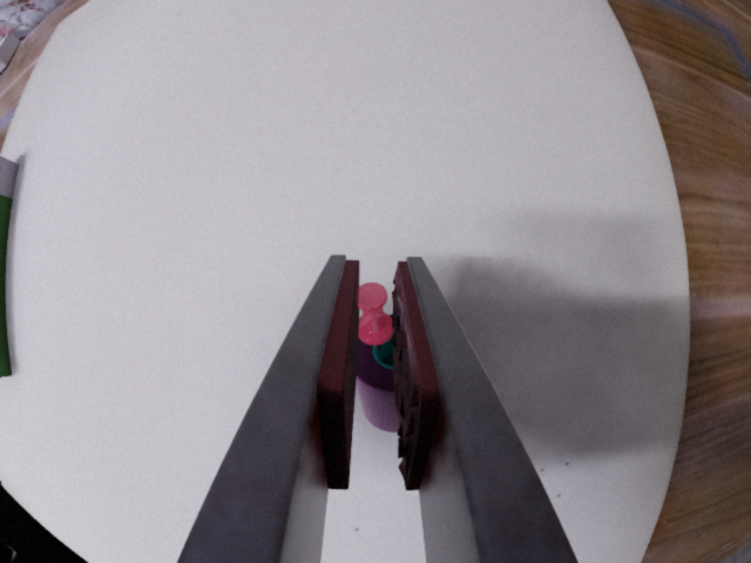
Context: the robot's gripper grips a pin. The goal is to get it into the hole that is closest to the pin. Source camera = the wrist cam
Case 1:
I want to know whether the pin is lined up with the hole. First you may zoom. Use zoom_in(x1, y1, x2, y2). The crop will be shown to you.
zoom_in(330, 270, 460, 400)
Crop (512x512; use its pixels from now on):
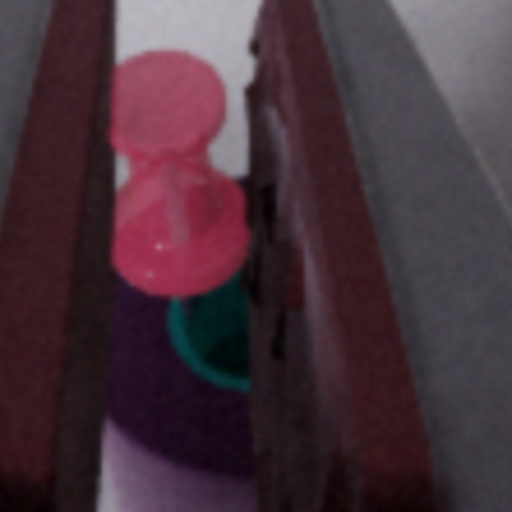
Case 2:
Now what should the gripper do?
Move the pin 0.004 m right and 0.001 m away from the camera. Then guide it straight in.
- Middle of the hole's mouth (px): [252, 316]
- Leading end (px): [191, 324]
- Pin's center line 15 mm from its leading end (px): [173, 192]
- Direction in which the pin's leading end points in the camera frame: [0.08, 0.67, 0.73]
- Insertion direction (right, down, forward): [0.06, 0.68, 0.73]
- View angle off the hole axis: 31 degrees
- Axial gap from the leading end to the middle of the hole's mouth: 0.001 m
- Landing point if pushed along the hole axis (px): [192, 333]
